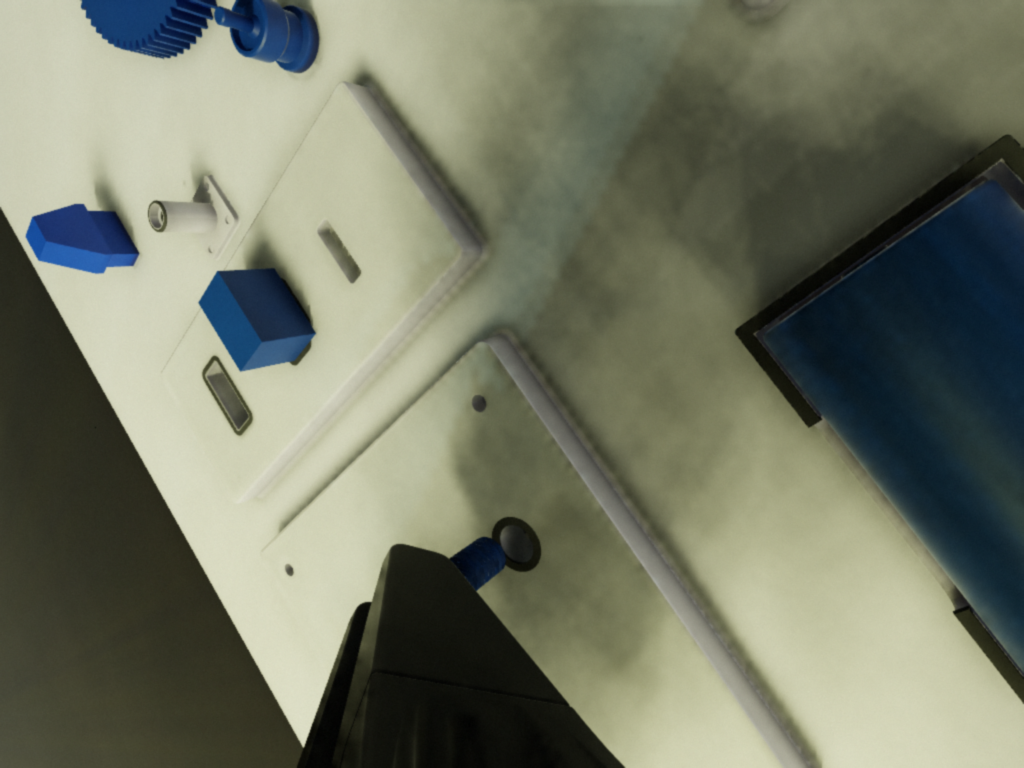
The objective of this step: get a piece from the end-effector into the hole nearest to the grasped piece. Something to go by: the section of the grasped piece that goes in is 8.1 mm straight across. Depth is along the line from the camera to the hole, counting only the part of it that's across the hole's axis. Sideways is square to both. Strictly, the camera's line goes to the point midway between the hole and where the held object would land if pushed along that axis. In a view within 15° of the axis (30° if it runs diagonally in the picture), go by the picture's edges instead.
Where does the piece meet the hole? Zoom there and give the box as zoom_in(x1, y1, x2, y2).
zoom_in(430, 470, 550, 590)
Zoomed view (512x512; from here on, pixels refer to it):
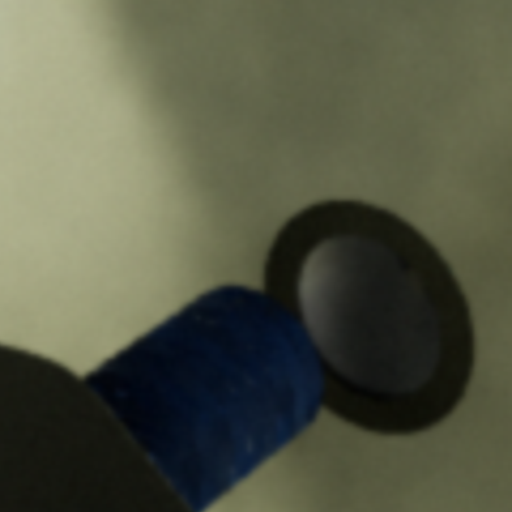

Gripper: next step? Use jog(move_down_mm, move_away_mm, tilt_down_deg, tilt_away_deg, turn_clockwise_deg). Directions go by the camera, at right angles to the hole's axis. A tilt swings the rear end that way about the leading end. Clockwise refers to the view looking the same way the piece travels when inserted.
jog(1.7, -0.3, 0, 1, 0)
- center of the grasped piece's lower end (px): (253, 361)
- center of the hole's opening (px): (365, 318)
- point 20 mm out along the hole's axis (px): (136, 498)
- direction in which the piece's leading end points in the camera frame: [0.52, -0.18, 0.84]
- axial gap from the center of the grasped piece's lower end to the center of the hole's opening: 8.3 mm
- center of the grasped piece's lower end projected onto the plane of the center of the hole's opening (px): (342, 293)
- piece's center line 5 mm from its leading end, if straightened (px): (195, 405)
